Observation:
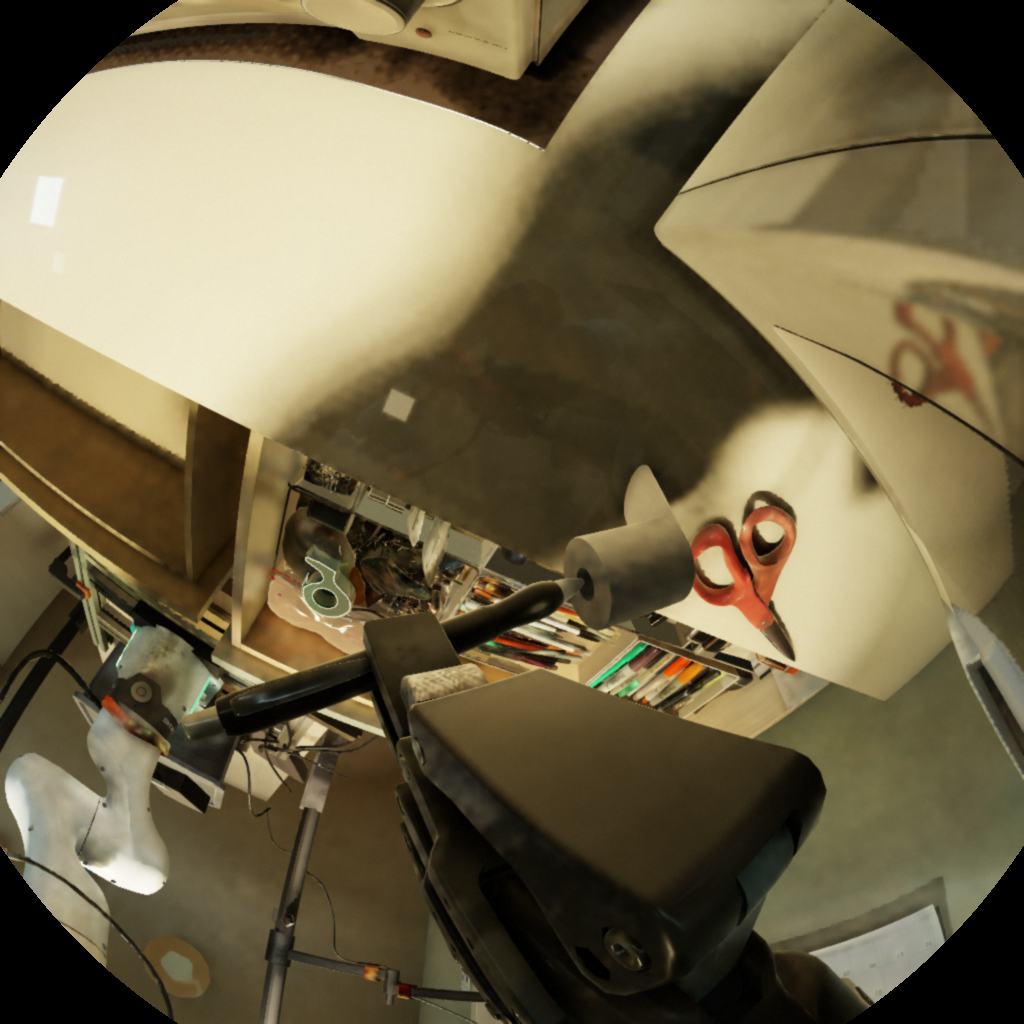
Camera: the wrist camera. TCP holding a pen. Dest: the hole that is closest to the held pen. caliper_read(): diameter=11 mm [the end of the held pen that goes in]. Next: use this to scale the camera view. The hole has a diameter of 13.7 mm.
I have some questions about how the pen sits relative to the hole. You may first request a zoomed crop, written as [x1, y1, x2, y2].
[500, 540, 620, 660]
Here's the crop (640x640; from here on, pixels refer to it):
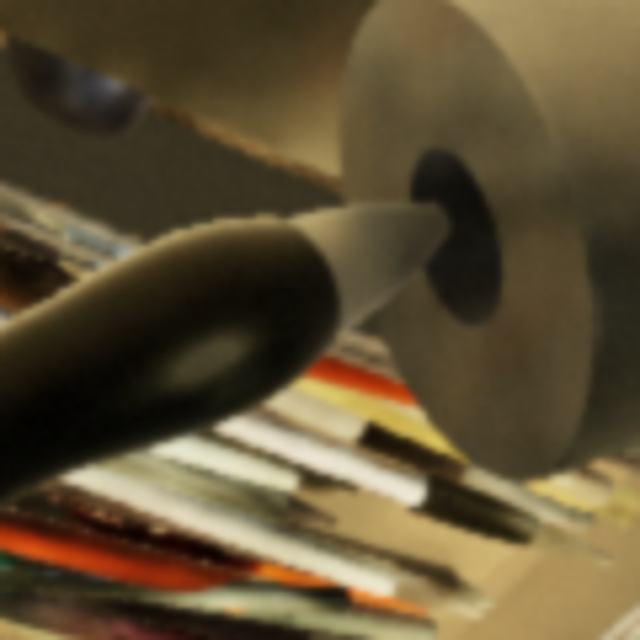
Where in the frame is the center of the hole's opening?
[454, 237]
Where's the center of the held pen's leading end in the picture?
[439, 219]
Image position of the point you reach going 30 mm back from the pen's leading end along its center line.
[142, 353]
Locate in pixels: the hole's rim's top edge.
[430, 149]
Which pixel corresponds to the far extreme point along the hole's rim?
[416, 248]
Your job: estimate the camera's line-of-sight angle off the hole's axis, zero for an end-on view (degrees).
64°
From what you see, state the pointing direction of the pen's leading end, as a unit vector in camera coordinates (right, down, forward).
[0.76, -0.18, 0.63]
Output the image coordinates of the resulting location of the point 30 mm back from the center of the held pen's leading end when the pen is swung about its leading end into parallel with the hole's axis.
[62, 318]
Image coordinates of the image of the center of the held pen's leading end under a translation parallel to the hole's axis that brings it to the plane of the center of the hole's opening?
[446, 218]
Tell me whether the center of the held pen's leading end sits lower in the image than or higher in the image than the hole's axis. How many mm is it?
Higher, 1.6 mm
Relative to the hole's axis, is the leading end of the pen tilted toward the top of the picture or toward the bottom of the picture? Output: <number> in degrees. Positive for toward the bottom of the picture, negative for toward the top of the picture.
-7
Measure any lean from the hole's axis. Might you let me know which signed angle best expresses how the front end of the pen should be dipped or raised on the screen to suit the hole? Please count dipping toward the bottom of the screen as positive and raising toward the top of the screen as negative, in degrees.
+7°
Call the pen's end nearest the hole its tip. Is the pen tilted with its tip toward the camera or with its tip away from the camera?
It's tilted 19° with its tip away from the camera.
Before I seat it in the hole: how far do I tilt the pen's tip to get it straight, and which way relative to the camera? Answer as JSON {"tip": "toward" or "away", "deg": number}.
{"tip": "toward", "deg": 19}
